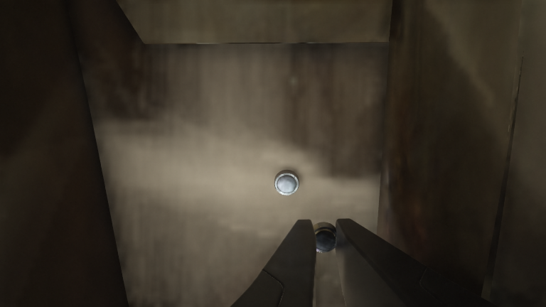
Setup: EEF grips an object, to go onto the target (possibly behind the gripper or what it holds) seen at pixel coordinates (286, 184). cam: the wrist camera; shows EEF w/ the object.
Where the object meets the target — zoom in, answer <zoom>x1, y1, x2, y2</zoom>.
<zoom>240, 140, 390, 290</zoom>
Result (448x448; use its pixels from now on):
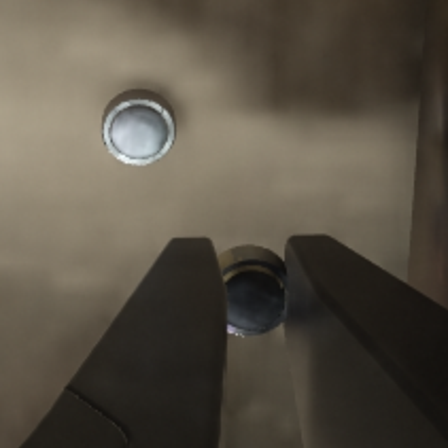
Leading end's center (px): (246, 283)
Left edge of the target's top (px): (101, 138)
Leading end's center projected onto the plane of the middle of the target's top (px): (229, 189)
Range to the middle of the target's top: 12.6 cm
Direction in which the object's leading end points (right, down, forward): [0.01, -0.26, 0.97]
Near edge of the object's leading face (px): (242, 243)
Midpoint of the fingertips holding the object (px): (235, 285)
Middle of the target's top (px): (138, 134)
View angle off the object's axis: 29 degrees
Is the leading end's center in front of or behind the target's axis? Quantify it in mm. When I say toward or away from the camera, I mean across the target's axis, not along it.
8 mm behind
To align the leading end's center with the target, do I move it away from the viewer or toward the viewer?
Toward
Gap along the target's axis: 20 mm
